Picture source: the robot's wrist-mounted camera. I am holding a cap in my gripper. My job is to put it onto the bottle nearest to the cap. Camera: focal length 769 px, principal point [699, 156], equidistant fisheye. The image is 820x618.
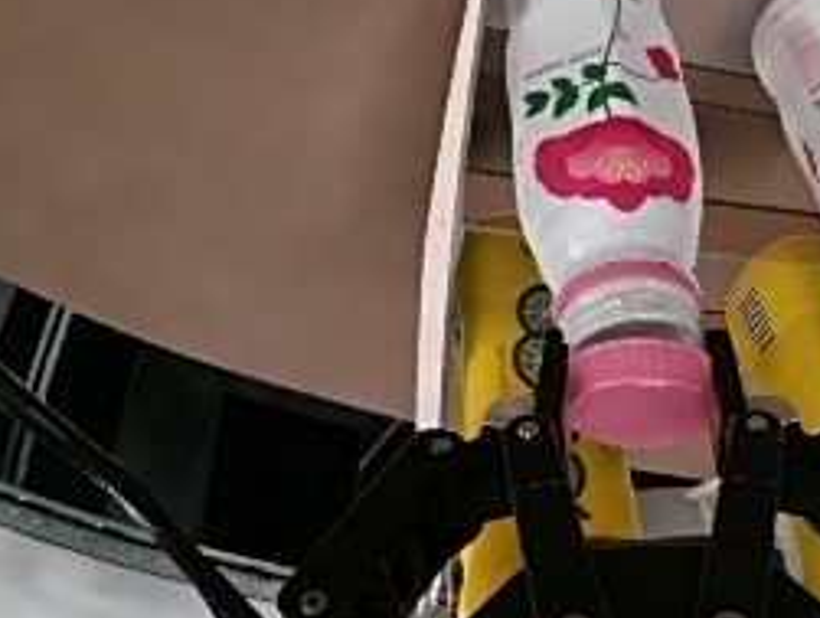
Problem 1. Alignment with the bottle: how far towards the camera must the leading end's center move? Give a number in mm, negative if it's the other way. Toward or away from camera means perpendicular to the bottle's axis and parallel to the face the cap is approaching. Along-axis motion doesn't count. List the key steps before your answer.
Leading end at [639, 378], bottle at [634, 354]
Gap along the axis ≈ 5.2 mm
Pushed straight on, it lands at [637, 361]
Its miss has a component of 7.8 px away from the camera
Scale that way ≈ 1.99 px/mm
Offset = 7.8 / 1.99 = 3.9 mm
Answer: 3.9
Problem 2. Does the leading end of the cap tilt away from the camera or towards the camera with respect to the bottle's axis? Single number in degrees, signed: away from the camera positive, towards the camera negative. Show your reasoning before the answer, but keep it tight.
Leading end at [639, 378]
10 mm back along its center line: [640, 411]
If it were straight, that would be at [645, 410]
The difference has a component of 0.3 px away from the camera
At about 1.81 px/mm, that's 0.3 / 1.81 = 0.2 mm
Its rear end leans asin(0.2 / 10) = 1° that way, so its leading end points towards the camera
Answer: -1
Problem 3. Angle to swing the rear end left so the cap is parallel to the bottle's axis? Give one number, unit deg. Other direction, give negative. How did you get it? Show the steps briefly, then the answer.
Leading end at [639, 378]
10 mm back along its center line: [640, 411]
If it were straight, that would be at [645, 410]
The difference has a component of 4.7 px left
At about 3.9 px/mm, that's 4.7 / 3.9 = 1.2 mm
Its rear end leans asin(1.2 / 10) = 7° that way, so its leading end points right
Answer: -7
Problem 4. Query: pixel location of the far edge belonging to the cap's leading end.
[645, 412]
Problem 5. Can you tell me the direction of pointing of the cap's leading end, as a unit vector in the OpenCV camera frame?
[-0.07, -0.70, 0.71]
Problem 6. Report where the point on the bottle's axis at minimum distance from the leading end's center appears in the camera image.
[637, 371]
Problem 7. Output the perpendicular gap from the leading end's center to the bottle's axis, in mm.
4.0 mm
